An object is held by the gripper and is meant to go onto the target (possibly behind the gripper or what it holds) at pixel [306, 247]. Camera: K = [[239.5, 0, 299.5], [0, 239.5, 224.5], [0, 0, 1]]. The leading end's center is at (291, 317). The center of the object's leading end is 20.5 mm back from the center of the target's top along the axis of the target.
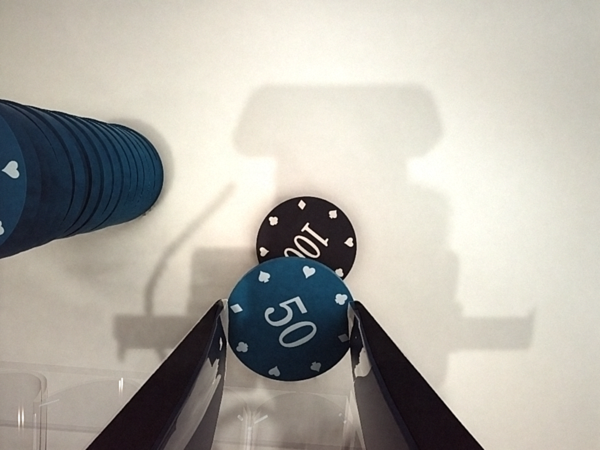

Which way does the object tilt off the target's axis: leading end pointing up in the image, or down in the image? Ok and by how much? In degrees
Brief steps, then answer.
Leading end at (291, 317)
10 mm back along its center line: (290, 339)
If it were straight, that would be at (289, 335)
The difference has a component of 3.9 px down in the image
At about 3.72 px/mm, that's 3.9 / 3.72 = 1.0 mm
Its rear end leans asin(1.0 / 10) = 6° that way, so its leading end points up in the image
Final answer: Up, 6 degrees

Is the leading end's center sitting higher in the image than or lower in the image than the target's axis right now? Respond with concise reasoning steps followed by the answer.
Leading end at (291, 317), target at (306, 247)
Gap along the axis ≈ 20.5 mm
Pushed straight on, it lands at (292, 293)
Its miss has a component of 46.5 px down in the image
Scale that way ≈ 2.56 px/mm
Offset = 46.5 / 2.56 = 18.2 mm
Final answer: Lower

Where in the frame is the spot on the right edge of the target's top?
(357, 247)

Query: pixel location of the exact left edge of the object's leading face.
(226, 318)

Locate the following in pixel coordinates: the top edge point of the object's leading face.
(290, 256)

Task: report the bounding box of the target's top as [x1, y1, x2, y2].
[255, 196, 357, 295]

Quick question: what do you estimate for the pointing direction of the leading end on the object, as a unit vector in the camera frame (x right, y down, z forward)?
[-0.02, -0.17, 0.98]

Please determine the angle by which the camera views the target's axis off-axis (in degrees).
9 degrees

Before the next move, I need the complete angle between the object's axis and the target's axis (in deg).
6 degrees
